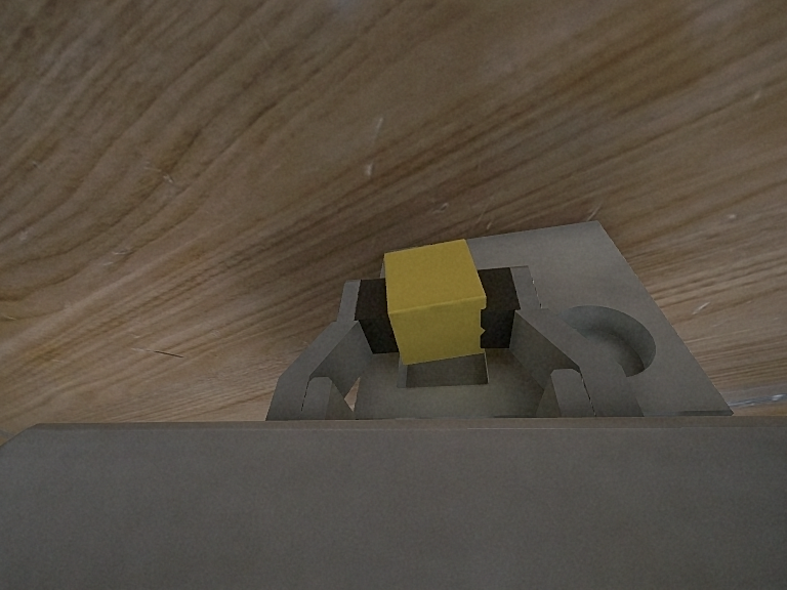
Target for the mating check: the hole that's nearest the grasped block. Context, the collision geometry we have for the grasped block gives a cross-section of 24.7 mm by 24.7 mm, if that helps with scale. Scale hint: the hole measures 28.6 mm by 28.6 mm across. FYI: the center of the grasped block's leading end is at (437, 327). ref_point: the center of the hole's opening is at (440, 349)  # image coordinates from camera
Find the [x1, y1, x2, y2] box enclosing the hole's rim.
[396, 315, 489, 388]
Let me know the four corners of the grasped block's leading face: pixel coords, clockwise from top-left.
(397, 306), (467, 294), (485, 353), (403, 366)
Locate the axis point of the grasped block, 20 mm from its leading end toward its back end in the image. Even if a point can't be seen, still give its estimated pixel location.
(431, 284)
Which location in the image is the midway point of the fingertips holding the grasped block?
(434, 284)
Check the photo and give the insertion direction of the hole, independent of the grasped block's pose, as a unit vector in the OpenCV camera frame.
[0.23, 0.73, 0.64]
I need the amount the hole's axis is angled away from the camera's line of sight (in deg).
39°
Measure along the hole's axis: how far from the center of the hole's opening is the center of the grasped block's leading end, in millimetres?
8.9 mm
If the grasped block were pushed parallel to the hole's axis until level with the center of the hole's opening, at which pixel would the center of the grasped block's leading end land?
(441, 345)
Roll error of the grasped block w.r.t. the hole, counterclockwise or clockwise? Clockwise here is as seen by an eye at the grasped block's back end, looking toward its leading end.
counterclockwise
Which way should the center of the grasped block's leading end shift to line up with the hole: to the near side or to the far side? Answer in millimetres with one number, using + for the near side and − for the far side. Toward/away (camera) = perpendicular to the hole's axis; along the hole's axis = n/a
1.8
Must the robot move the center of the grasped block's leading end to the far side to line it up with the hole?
no
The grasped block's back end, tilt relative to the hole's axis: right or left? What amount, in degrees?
right, 3°
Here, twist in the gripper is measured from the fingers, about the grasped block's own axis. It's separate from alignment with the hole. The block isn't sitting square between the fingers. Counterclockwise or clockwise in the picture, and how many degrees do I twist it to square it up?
Clockwise, 7°
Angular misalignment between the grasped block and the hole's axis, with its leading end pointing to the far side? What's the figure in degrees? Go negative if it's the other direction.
5
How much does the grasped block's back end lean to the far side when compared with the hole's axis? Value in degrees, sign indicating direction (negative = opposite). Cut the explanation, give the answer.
-5
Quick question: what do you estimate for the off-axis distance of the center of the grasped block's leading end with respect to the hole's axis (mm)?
1.9 mm
